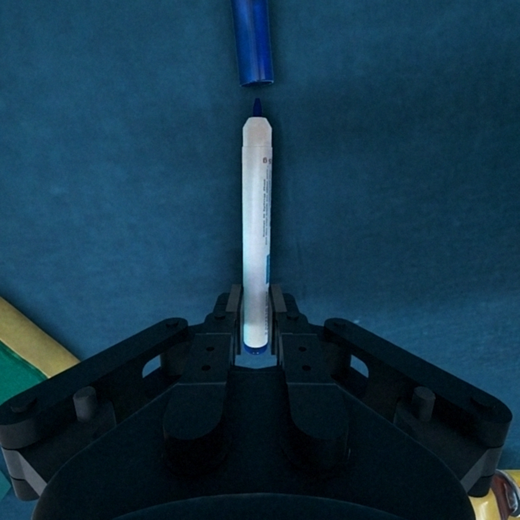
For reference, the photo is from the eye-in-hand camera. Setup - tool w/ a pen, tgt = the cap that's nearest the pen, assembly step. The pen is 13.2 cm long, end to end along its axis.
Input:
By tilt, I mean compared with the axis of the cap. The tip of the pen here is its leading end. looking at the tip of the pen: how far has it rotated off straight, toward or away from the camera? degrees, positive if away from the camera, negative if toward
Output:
+7°
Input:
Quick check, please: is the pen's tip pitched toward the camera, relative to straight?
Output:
No
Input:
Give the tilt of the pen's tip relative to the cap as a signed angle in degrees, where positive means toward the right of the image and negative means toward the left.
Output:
+7°
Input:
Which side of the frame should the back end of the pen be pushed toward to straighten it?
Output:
Right
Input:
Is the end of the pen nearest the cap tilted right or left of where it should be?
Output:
right
